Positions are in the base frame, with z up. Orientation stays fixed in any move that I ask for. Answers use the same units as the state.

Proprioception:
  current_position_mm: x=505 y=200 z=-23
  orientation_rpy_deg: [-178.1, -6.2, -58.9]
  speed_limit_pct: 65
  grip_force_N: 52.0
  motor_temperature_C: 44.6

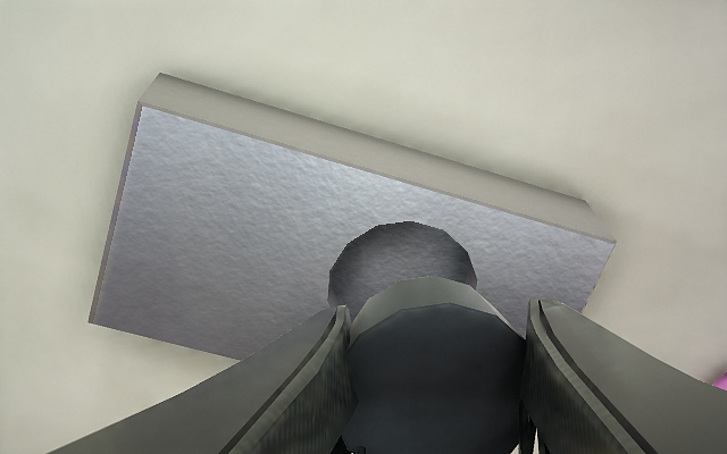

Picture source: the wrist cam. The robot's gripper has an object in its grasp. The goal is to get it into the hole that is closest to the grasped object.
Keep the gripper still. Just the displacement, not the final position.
x=0 y=0 z=0

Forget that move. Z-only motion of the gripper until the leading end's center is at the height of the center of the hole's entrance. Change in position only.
x=0 y=0 z=-22
